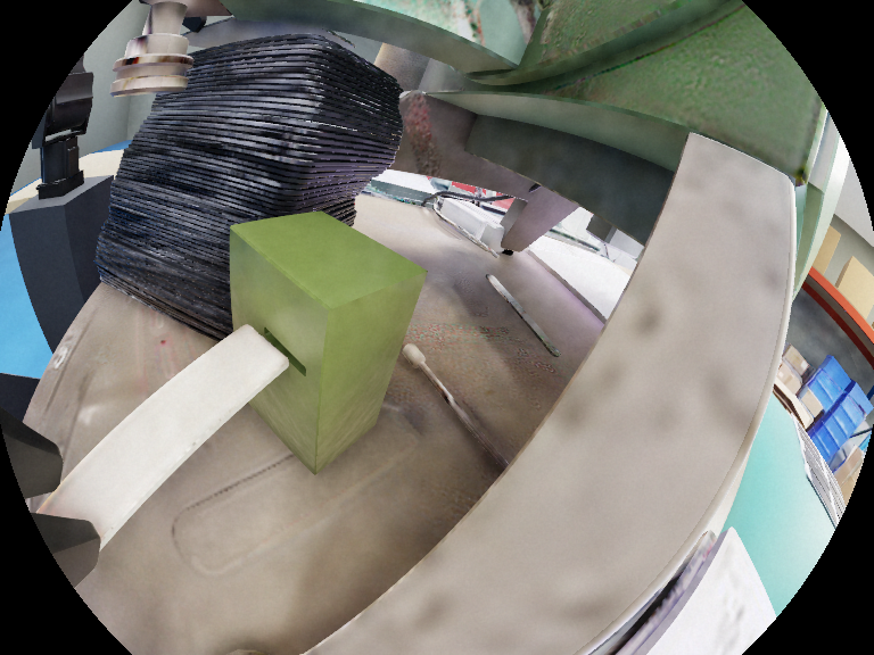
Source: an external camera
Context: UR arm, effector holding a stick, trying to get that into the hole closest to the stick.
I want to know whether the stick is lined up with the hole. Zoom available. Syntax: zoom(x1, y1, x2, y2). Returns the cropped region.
zoom(40, 230, 340, 530)
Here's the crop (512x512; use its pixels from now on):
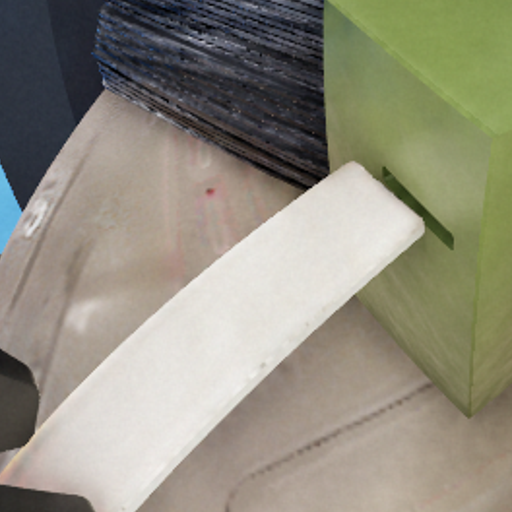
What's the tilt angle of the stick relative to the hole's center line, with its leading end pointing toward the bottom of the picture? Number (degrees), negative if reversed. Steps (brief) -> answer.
Leading end at (388,193)
30 mm back along its center line: (236,317)
If it were straight, that would be at (214,280)
The difference has a component of 43.7 px toward the bottom of the picture
At about 7.81 px/mm, that's 43.7 / 7.81 = 5.6 mm
Its back end leans asin(5.6 / 30) = 11° that way, so its leading end points toward the top of the picture
So: -11
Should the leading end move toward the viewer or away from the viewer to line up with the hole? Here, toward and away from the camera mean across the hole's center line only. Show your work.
Leading end at (388,193), hole at (415,206)
Gap along the axis ≈ 1.7 mm
Pushed straight in, it lands at (397,188)
Its miss has a component of 9.2 px away from the viewer
Scale that way ≈ 2.66 px/mm
Offset = 9.2 / 2.66 = 3.5 mm
So: Toward
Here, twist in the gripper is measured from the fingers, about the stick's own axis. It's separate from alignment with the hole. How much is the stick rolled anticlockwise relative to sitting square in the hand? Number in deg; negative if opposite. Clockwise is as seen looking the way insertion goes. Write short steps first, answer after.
Across its leading end, its midline runs from (354,162) to (428,226)
Square in the fingers, that would run from (354,165) to (427,223)
So it's rolled about 4° clockwise
So: -4
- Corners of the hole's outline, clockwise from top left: (382,164), (454,236), (453,252), (383,180)
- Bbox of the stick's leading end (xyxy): [352, 157, 428, 231]
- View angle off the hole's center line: 65°
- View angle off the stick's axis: 68°
